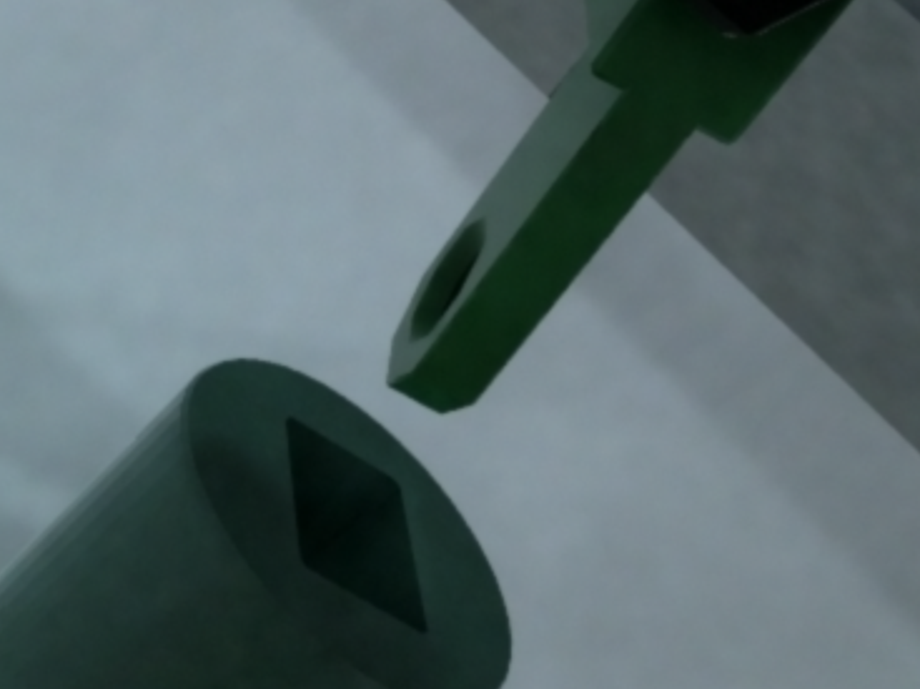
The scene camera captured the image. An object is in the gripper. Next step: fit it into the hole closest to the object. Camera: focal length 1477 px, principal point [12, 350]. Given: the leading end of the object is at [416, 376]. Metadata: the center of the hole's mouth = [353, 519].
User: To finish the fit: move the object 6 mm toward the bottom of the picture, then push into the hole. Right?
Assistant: Not yet. Swing the object's rear end 9° toward the bottom of the picture and 7° away from the viewer, pivoting on its leading end. Roll it 13° anticlockwise, as seen from its rear end. Then make that move, and slide it straight in.

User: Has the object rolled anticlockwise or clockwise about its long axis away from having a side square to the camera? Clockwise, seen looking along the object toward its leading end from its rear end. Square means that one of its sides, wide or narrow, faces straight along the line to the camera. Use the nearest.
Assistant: Anticlockwise
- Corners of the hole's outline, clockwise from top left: [284, 412], [399, 481], [429, 637], [300, 564]
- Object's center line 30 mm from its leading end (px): [618, 110]
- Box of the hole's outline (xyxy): [284, 412, 429, 637]
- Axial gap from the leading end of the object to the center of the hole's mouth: 15 mm
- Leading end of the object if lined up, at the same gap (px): [463, 426]
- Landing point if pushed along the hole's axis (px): [310, 471]
